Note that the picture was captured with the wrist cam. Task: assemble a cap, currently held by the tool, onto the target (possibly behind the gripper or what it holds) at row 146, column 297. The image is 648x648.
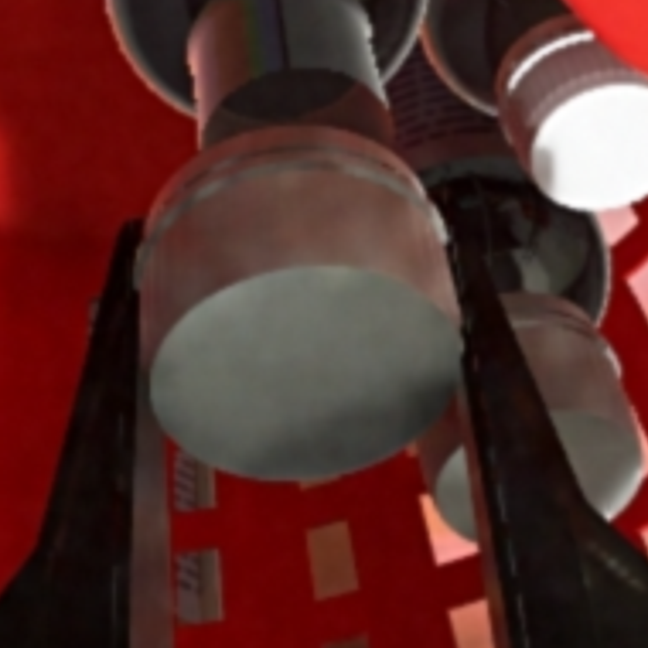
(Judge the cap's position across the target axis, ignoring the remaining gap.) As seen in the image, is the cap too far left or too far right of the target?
Too far left
